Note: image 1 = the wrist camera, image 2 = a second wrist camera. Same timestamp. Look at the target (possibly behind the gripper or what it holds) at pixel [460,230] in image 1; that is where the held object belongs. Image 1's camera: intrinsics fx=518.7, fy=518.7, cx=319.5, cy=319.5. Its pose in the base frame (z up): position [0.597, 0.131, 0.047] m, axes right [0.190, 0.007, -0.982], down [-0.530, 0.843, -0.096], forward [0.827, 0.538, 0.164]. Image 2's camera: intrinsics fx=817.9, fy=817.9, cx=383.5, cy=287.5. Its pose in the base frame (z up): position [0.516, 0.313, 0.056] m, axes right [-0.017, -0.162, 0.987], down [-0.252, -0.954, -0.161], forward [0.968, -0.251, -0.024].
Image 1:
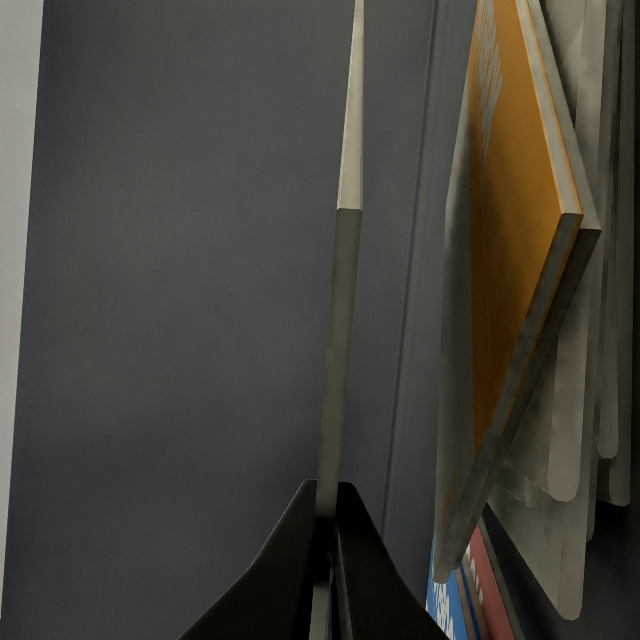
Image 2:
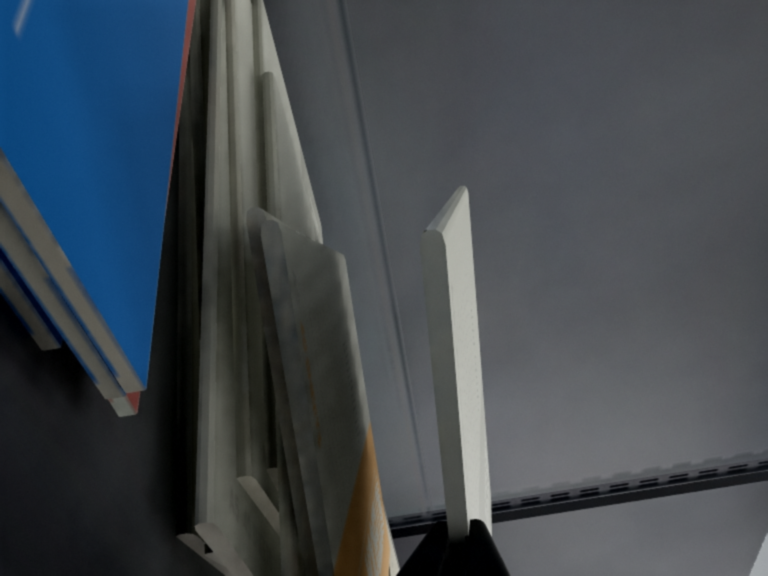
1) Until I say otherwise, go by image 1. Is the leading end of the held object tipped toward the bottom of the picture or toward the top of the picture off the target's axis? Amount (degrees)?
Up, 1 degree
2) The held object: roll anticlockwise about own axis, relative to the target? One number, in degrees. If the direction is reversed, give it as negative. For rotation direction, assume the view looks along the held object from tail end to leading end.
8
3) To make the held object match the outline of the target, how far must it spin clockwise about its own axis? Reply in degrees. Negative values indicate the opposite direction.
8
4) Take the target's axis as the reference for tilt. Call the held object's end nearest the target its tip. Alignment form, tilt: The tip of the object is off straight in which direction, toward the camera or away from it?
The tip is off straight by 8° away from the camera.
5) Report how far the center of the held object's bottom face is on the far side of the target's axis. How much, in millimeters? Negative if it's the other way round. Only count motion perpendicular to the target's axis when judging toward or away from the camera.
-21.6
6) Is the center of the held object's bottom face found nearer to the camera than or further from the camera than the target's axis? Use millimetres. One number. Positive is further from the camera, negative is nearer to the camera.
-21.6
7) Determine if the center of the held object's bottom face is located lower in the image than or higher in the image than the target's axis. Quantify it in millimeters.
Lower, 13.0 mm
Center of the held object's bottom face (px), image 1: (346, 261)
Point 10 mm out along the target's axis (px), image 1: (431, 228)
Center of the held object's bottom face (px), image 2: (466, 423)
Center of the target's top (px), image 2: (352, 418)
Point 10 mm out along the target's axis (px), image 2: (381, 413)
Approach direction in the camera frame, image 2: [-0.99, 0.16, 0.02]
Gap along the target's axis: 36.7 mm
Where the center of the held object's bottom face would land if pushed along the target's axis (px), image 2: (348, 442)
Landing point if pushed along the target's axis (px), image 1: (461, 270)
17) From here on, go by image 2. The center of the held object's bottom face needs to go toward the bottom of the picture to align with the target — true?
No
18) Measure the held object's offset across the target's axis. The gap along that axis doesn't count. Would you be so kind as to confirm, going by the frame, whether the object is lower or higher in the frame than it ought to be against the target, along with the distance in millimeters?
Lower, 7.4 mm
